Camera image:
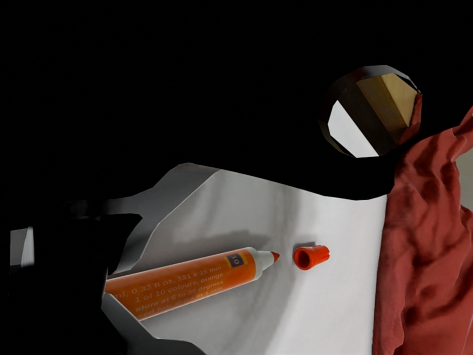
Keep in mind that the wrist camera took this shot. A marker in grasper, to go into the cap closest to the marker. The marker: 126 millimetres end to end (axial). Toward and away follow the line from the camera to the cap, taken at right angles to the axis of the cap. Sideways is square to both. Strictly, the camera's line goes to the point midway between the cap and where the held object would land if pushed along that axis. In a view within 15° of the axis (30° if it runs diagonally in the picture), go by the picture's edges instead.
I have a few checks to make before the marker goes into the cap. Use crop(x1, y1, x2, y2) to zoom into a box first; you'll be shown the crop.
crop(240, 210, 340, 310)
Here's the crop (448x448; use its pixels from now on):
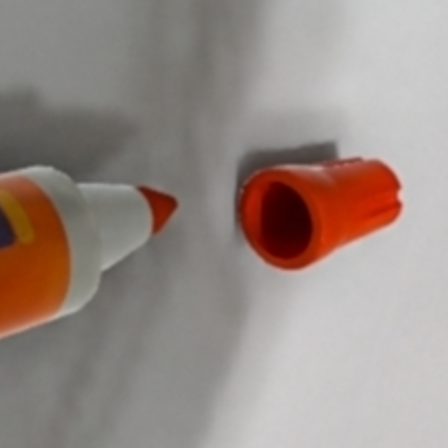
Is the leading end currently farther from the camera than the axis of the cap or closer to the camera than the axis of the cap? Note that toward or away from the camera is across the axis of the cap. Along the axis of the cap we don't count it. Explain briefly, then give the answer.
Leading end at (175, 202), cap at (278, 219)
Gap along the axis ≈ 27.8 mm
Pushed straight in, it lands at (293, 171)
Its miss has a component of 30.6 px closer to the camera
Scale that way ≈ 5.65 px/mm
Offset = 30.6 / 5.65 = 5.4 mm
=> closer
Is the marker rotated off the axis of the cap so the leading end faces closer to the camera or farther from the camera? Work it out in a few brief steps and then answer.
If it were straight, the marker would be seen about 40° from end-on
It's seen about 43° from end-on
Its rear end leans 43 - 40 = 3° farther from the camera, so its leading end points closer to the camera
=> closer
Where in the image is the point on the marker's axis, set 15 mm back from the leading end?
(94, 225)
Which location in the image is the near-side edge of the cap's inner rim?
(309, 211)
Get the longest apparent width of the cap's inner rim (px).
81
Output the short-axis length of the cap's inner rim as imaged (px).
61
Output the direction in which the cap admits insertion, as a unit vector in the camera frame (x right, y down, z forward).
[0.75, 0.06, 0.66]
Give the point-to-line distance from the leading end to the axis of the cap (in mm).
8.0
